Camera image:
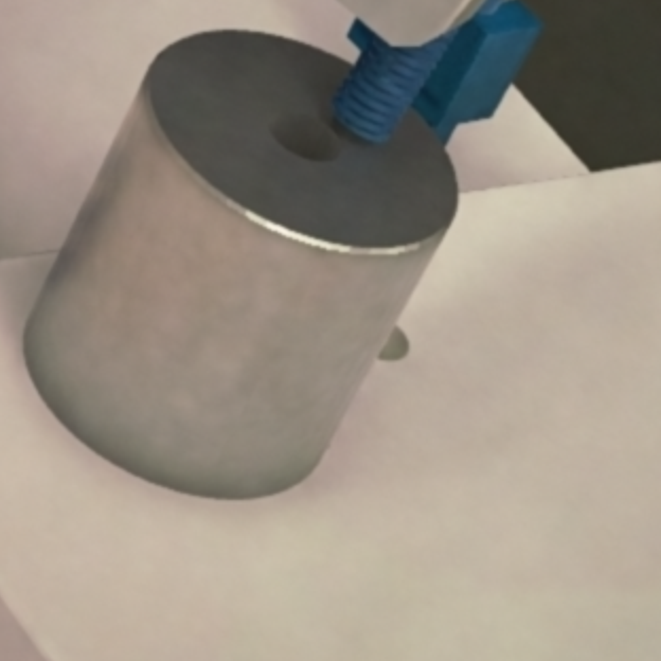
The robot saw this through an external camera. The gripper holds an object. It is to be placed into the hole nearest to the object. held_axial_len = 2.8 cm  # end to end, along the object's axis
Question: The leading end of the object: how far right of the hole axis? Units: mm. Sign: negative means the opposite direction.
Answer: 4.5

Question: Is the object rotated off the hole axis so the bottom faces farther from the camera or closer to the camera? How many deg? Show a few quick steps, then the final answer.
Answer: If it were straight, the object would be seen about 58° from end-on
It's seen about 68° from end-on
Its back end leans 68 - 58 = 10° farther from the camera, so its bottom points closer to the camera
So: closer, 10°

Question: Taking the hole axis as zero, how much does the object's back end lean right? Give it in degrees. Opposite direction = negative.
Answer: 4

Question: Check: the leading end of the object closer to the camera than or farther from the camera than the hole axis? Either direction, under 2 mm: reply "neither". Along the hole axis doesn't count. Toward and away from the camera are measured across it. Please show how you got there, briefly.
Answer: Bottom at [358, 121], hole at [305, 136]
Gap along the axis ≈ 1.1 mm
Pushed straight in, it lands at [354, 129]
Its miss has a component of 28.3 px farther from the camera
Scale that way ≈ 4.63 px/mm
Offset = 28.3 / 4.63 = 6.1 mm
So: farther
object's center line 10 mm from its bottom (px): [401, 53]
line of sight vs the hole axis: 58°
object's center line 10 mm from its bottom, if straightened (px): [392, 55]
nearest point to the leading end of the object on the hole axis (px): [309, 128]
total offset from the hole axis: 7.6 mm
